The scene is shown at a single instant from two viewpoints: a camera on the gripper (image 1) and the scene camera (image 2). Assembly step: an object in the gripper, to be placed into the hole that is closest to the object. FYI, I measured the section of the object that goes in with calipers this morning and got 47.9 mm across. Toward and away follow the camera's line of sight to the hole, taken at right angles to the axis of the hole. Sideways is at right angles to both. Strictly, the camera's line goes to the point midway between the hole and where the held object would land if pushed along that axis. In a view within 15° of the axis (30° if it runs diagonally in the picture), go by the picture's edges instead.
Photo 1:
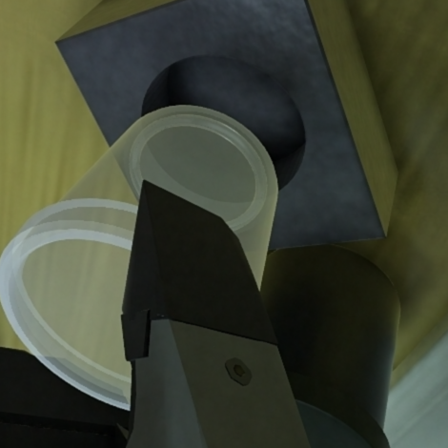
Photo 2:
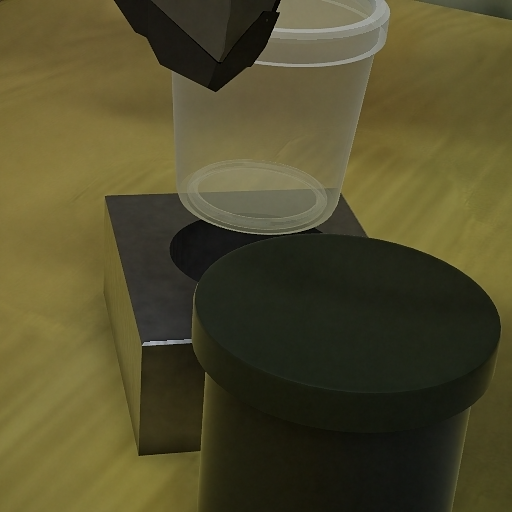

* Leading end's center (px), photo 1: (198, 173)
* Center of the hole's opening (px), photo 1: (219, 133)
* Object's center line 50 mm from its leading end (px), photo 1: (129, 305)
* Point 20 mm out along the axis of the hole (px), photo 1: (197, 172)
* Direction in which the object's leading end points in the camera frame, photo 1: [0.35, -0.60, 0.72]
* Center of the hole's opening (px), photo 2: (256, 252)
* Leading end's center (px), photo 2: (256, 199)
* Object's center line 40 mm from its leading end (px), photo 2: (270, 61)
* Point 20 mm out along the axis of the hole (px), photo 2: (261, 188)
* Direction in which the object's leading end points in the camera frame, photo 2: [-0.09, 0.87, 0.49]
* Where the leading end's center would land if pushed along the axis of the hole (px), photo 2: (252, 255)
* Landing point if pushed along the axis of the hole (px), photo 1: (217, 139)
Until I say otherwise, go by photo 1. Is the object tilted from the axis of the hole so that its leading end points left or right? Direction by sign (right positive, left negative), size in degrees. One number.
-2
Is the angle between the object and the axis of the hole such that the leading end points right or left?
Left
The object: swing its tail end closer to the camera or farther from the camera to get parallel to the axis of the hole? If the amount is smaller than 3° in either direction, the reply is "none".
none
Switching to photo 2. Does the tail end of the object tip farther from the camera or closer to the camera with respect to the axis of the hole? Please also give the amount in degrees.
Closer, 1°
